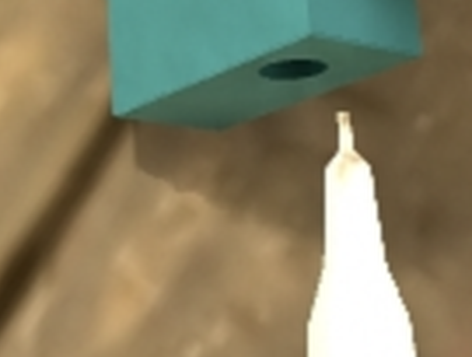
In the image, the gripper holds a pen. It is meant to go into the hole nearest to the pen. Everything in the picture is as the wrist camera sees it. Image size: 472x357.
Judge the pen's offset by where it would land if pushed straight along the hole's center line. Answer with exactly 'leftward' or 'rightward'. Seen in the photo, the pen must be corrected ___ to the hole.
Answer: leftward
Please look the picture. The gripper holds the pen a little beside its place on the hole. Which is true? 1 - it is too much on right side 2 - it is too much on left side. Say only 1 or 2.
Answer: 1
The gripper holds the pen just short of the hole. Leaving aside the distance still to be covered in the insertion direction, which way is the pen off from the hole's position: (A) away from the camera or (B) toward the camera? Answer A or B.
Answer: A
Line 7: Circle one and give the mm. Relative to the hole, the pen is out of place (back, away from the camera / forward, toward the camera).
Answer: Back, away from the camera, 4 mm
